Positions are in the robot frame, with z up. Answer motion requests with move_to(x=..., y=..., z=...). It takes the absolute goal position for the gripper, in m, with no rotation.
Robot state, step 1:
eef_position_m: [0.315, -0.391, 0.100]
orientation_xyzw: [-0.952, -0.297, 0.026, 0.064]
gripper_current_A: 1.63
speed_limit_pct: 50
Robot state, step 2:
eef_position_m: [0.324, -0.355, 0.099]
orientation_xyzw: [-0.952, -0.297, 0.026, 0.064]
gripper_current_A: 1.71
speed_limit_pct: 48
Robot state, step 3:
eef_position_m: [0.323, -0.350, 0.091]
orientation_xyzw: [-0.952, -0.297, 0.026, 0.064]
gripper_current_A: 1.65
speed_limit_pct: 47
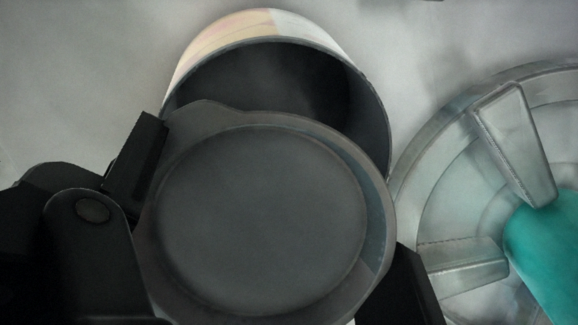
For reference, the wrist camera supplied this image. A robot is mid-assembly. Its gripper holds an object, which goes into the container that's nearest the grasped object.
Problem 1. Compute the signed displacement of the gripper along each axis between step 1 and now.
[0.008, 0.041, -0.009]
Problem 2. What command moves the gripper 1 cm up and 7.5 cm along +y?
move_to(x=0.323, y=-0.275, z=0.101)
